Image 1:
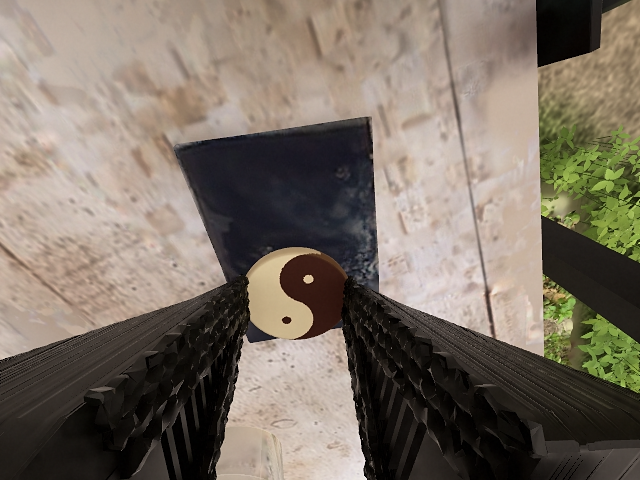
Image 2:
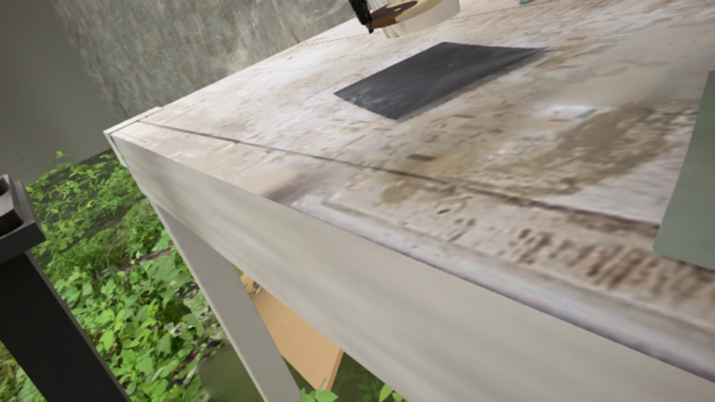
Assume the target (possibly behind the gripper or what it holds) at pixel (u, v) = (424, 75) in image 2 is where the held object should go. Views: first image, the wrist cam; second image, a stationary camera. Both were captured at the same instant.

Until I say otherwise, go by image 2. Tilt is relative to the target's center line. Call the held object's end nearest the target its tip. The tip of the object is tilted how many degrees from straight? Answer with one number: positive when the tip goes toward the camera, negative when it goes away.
-4°
